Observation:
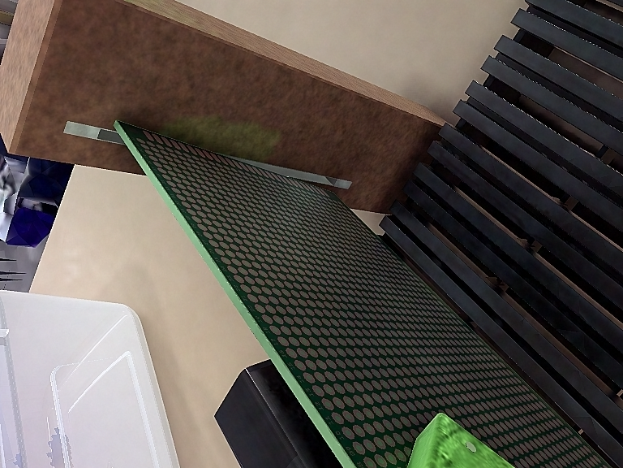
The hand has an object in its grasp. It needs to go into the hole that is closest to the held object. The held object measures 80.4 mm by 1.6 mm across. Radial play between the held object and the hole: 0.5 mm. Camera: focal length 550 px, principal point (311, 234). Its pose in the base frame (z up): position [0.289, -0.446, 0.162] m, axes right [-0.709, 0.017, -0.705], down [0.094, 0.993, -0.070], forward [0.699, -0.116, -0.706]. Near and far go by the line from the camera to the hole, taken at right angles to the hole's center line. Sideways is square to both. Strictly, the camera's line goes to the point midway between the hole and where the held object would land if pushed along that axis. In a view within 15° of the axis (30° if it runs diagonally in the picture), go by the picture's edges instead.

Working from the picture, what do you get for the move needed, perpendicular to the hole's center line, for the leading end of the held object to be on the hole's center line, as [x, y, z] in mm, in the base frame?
[-0.2, -0.2, 1.6]

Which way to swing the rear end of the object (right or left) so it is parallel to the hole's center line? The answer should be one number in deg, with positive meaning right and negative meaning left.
-1

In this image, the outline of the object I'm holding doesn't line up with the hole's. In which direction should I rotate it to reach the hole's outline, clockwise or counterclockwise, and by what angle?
Counterclockwise, 6°.

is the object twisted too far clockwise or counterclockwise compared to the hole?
clockwise

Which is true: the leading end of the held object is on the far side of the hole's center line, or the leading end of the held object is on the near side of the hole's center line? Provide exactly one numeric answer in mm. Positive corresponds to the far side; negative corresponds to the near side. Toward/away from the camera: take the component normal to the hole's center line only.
1.6

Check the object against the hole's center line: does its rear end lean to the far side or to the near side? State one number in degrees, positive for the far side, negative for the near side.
0

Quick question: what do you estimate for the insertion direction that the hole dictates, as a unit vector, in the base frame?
[0.73, -0.68, 0.00]

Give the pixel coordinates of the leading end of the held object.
(243, 164)

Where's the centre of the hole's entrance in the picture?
(238, 162)

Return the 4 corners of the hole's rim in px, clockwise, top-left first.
(100, 128), (337, 179), (333, 185), (96, 138)

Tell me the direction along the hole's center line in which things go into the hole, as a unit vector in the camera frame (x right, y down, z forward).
[-0.53, -0.61, 0.59]

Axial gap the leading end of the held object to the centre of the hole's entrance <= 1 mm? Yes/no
yes

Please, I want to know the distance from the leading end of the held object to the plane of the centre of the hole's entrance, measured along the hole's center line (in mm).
0.2

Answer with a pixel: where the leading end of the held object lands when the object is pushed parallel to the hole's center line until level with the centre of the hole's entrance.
(243, 164)

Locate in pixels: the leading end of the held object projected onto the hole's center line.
(239, 163)
